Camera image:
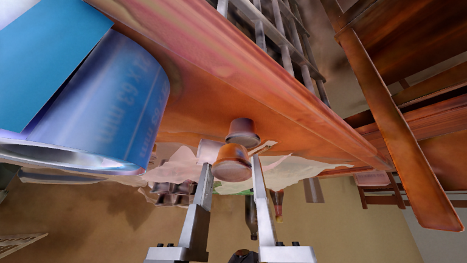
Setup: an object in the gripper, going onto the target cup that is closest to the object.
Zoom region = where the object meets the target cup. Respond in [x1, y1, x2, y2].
[170, 100, 270, 200]
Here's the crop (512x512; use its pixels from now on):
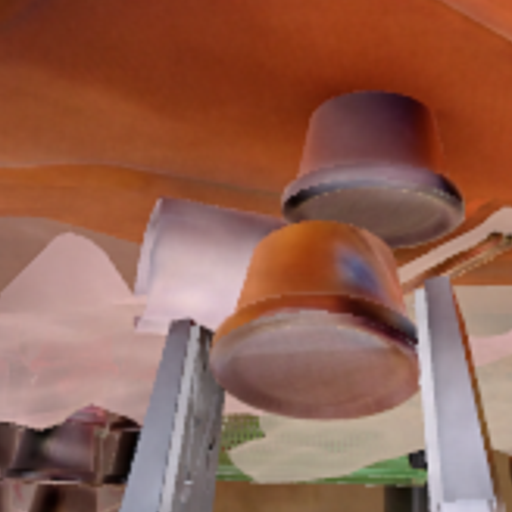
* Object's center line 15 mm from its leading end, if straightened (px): (321, 333)
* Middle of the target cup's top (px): (372, 220)
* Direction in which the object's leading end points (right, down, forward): [0.03, -0.72, 0.69]
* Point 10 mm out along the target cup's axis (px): (372, 262)
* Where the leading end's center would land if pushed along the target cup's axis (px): (324, 209)
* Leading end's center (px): (323, 262)
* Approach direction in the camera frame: [0.03, -0.89, 0.45]
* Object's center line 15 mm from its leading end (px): (321, 324)
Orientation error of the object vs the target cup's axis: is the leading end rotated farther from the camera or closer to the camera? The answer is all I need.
Farther
